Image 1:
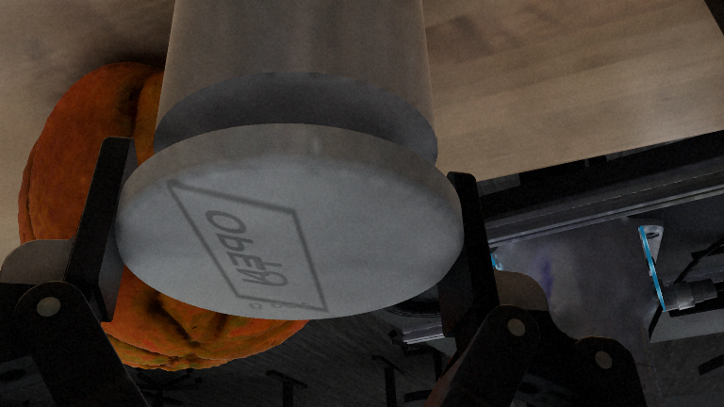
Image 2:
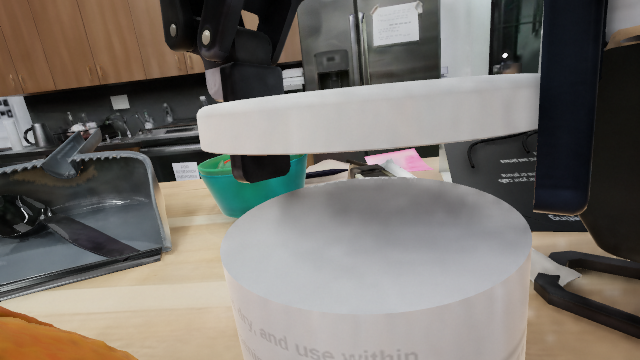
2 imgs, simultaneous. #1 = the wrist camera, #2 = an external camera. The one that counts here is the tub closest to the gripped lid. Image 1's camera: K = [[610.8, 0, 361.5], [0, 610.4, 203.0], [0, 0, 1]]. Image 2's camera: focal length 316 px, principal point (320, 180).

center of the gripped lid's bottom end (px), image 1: (295, 227)
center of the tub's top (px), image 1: (298, 162)
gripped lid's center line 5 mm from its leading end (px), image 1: (294, 245)
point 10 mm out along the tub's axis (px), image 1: (298, 195)
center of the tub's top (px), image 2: (363, 216)
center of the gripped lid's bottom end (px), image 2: (362, 130)
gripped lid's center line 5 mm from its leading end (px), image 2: (361, 111)
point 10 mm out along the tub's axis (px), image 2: (360, 180)
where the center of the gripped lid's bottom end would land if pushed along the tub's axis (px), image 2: (369, 208)
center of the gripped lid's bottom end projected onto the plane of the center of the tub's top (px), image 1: (296, 151)
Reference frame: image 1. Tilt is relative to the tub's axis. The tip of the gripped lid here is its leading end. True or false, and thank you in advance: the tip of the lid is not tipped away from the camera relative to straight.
False
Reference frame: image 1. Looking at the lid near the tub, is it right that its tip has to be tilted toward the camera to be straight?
Yes
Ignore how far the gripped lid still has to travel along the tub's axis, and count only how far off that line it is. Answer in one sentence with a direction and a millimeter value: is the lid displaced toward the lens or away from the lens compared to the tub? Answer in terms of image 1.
It is displaced 5.4 mm toward the lens.
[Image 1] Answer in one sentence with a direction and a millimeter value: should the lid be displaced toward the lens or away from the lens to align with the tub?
It should be displaced 5.4 mm away from the lens.
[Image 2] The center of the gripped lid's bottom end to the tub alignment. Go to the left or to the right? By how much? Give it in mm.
1.7 mm left
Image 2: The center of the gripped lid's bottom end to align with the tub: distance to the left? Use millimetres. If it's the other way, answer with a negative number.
1.7
